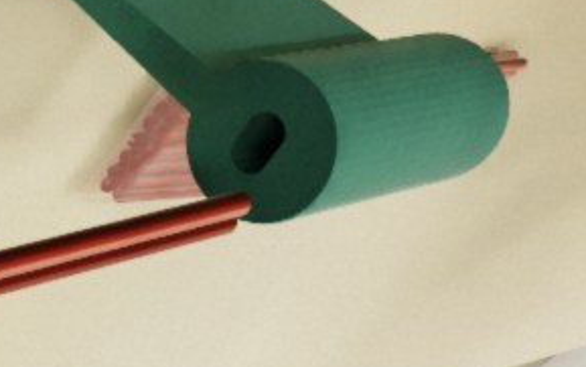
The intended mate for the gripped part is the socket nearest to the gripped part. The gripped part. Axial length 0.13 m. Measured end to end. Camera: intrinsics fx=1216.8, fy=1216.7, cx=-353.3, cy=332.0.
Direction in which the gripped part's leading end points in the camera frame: [0.88, -0.22, 0.42]
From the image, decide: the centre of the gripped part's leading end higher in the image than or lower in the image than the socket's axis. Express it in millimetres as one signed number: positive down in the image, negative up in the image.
7.3
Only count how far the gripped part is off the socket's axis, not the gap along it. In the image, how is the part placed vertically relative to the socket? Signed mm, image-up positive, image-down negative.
-7.3 mm
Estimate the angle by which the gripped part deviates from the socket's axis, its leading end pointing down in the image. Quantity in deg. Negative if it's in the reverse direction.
-1
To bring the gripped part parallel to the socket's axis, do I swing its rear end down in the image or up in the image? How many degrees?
Up, 1°
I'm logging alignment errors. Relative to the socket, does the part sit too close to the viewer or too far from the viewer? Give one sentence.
It sits too close to the viewer.
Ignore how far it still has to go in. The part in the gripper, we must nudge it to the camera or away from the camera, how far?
Away from the camera, 2.4 mm.
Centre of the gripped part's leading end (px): (233, 212)
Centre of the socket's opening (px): (257, 143)
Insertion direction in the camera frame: [0.86, -0.20, 0.47]
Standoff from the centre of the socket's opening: 10.3 mm
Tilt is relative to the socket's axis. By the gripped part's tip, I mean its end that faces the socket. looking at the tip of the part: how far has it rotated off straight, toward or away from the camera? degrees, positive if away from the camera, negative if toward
-3°
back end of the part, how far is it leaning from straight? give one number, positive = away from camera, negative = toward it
+3°
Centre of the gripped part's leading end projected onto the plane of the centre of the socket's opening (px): (288, 199)
